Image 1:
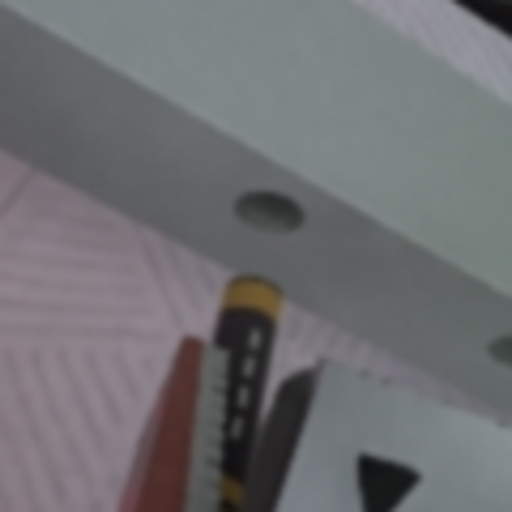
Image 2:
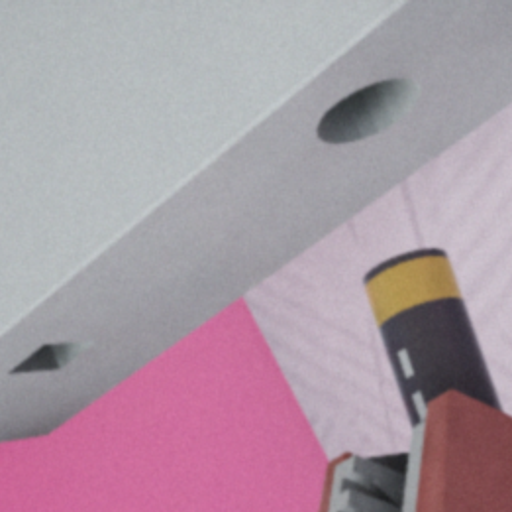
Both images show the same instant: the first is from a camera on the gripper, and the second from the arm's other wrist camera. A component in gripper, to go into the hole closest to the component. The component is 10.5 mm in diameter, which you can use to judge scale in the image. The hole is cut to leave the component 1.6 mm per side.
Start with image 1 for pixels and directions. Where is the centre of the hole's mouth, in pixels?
[269, 212]

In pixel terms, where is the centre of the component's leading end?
[253, 293]

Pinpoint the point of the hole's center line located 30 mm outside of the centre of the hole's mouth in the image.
[236, 361]

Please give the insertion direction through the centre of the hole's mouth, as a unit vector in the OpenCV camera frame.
[0.16, -0.69, 0.70]

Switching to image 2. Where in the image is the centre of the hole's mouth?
[369, 112]

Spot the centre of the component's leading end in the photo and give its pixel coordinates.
[404, 266]

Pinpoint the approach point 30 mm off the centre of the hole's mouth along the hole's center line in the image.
[474, 336]

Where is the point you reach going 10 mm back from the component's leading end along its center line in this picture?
[432, 346]

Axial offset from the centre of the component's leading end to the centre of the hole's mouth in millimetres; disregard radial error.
20 mm

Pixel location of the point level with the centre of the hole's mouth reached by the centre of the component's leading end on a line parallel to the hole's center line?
[334, 116]

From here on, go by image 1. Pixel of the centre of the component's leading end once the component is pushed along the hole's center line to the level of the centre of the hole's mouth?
[274, 198]

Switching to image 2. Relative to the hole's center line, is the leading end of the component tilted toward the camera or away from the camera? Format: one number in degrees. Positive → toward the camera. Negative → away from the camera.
-4

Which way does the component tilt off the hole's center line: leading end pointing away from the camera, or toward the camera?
Away

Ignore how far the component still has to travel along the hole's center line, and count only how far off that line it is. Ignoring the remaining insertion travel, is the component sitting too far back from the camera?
No.

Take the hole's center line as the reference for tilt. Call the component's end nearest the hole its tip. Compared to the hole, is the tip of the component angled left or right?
Right.

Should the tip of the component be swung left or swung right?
It should be swung left.

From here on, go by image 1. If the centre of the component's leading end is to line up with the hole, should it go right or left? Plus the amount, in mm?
0 mm

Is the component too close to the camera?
Yes.

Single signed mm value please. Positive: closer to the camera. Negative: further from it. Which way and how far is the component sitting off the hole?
5
